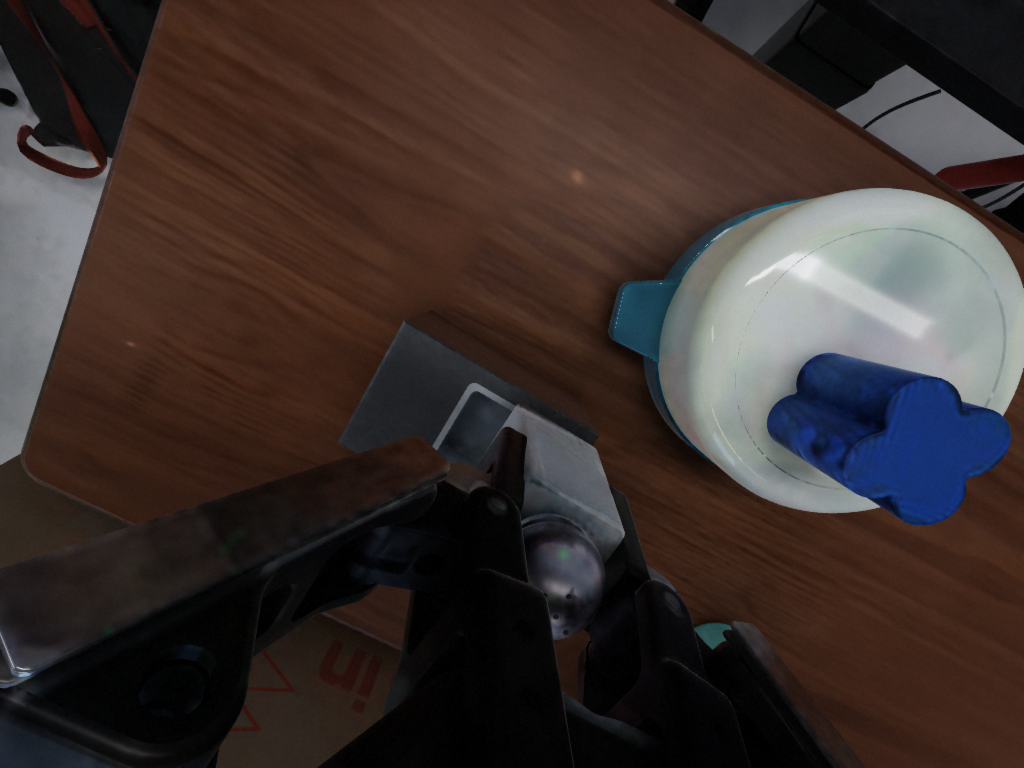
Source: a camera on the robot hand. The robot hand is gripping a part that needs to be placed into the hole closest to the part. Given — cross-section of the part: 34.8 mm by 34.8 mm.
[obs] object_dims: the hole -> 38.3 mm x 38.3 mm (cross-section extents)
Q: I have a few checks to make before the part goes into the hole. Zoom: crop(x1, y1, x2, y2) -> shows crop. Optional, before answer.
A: crop(380, 330, 750, 700)
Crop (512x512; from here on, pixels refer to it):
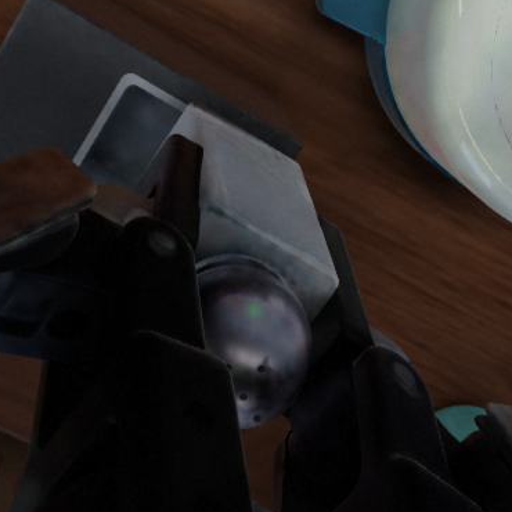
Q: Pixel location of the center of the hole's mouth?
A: (155, 172)
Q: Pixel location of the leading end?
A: (212, 183)
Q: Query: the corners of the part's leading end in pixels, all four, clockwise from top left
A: (192, 96), (302, 164), (230, 264), (123, 202)
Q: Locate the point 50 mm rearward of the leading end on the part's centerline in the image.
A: (226, 285)
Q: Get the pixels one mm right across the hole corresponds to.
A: 3.6
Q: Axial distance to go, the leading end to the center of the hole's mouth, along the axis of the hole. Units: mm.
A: 7 mm
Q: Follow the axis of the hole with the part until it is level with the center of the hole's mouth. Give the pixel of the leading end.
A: (211, 172)
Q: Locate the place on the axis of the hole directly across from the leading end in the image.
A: (153, 183)
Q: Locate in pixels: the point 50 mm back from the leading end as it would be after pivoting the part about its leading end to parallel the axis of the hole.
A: (219, 288)
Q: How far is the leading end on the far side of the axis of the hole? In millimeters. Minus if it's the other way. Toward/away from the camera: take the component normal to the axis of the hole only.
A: -1
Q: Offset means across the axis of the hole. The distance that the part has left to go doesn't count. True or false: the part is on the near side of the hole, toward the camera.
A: True
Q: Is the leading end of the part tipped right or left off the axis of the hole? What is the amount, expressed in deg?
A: Left, 1°
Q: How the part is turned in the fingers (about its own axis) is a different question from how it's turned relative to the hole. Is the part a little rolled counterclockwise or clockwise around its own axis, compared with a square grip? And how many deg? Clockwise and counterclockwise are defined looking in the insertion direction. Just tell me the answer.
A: Clockwise, 1°
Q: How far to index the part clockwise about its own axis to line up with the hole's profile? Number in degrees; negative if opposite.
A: -1
